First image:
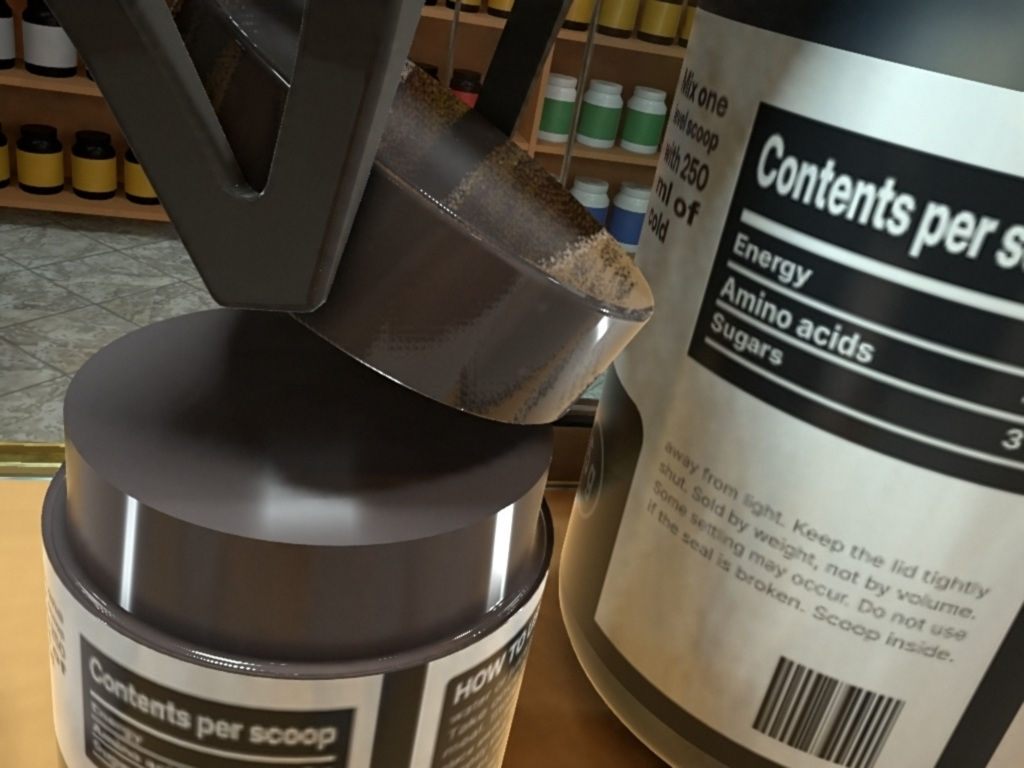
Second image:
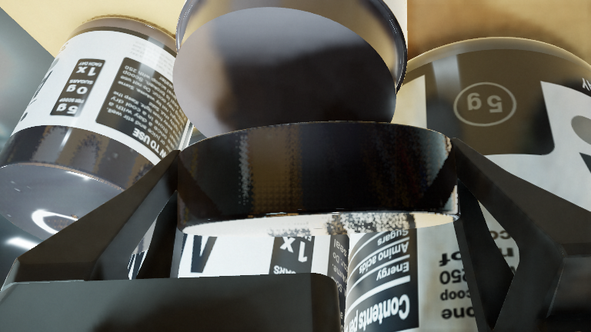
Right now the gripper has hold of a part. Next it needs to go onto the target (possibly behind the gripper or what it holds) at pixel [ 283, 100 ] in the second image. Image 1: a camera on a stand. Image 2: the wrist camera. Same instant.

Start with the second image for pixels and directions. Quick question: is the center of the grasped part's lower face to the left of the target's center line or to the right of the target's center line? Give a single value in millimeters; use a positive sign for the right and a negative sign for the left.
14.3

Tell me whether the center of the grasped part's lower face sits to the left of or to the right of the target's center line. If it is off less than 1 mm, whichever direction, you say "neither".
Right

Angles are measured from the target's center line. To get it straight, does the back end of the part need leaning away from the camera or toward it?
Toward the camera
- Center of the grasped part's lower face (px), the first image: [371, 244]
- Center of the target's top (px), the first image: [323, 399]
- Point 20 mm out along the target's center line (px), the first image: [333, 295]
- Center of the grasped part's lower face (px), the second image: [314, 157]
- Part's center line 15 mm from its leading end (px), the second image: [316, 200]
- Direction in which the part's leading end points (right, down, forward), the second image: [-0.04, -0.98, 0.19]
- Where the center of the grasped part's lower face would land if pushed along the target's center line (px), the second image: [321, 104]
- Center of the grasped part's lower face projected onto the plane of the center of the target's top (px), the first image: [357, 369]

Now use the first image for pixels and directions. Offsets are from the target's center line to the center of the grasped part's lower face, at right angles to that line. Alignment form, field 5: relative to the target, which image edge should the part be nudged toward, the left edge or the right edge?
Left edge

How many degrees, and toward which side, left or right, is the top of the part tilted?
27.5 degrees, right

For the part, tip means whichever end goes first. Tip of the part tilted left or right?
Left
